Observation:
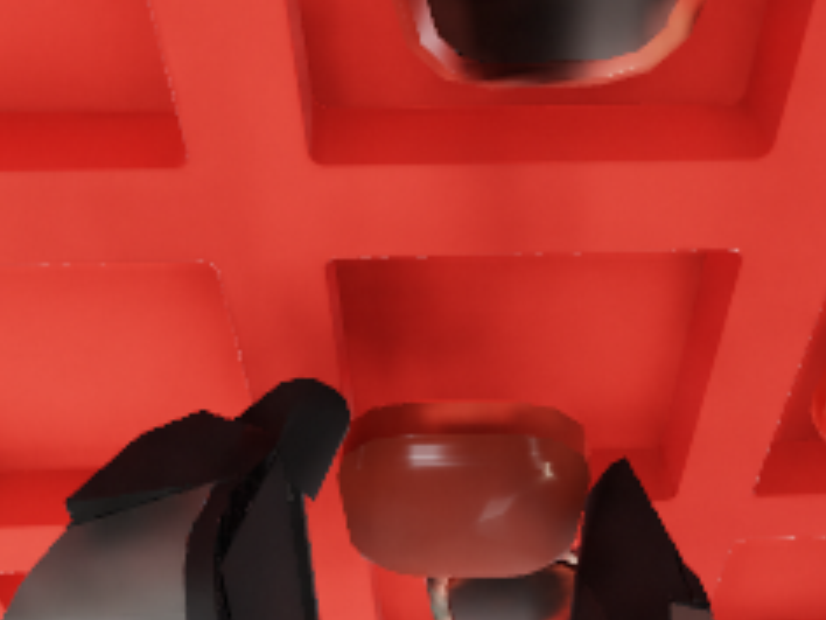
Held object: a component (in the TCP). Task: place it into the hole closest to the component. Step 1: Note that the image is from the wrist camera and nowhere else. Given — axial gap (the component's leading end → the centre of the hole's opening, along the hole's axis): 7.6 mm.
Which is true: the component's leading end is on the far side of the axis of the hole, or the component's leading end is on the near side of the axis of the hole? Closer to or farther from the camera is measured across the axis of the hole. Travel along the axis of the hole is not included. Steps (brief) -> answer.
Leading end at (462, 467), hole at (527, 400)
Gap along the axis ≈ 7.6 mm
Pushed straight in, it lands at (459, 427)
Its miss has a component of 18.0 px to the far side
Scale that way ≈ 4.62 px/mm
Offset = 18.0 / 4.62 = 3.9 mm
=> far side

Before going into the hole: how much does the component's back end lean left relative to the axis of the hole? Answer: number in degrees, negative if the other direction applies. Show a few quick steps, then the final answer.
Leading end at (462, 467)
10 mm back along its center line: (463, 531)
If it were straight, that would be at (468, 526)
The difference has a component of 6.5 px left
At about 7.42 px/mm, that's 6.5 / 7.42 = 0.9 mm
Its back end leans asin(0.9 / 10) = 5° that way, so its leading end points right
=> 5

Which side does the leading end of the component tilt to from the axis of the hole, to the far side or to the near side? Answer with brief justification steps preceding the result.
Leading end at (462, 467)
10 mm back along its center line: (463, 531)
If it were straight, that would be at (468, 526)
The difference has a component of 6.0 px to the far side
At about 4.28 px/mm, that's 6.0 / 4.28 = 1.4 mm
Its back end leans asin(1.4 / 10) = 8° that way, so its leading end points to the near side
=> near side

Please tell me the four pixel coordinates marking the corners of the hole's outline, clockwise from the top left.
(323, 261), (753, 242), (675, 501), (357, 519)

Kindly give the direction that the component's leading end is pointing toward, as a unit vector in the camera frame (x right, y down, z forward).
[0.00, -0.86, 0.51]
